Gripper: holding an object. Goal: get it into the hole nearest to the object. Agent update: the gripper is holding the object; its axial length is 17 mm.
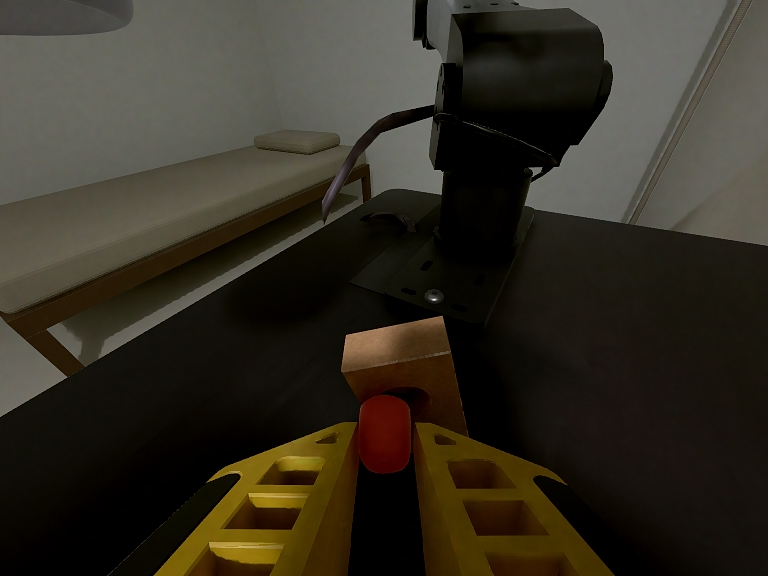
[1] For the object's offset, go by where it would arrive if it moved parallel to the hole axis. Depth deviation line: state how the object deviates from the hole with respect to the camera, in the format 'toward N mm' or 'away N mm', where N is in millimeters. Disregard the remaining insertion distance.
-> toward 1.9 mm
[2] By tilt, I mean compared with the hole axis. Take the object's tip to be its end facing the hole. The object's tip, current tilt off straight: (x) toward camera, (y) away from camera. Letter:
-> y
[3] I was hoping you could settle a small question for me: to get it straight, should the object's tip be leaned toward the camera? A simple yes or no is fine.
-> Yes
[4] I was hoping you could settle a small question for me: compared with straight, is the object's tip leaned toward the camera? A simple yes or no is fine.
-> No
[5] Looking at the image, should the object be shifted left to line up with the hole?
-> No
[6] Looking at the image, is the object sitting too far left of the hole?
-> Yes
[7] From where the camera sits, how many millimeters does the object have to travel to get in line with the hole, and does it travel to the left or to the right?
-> 6.3 mm, to the right
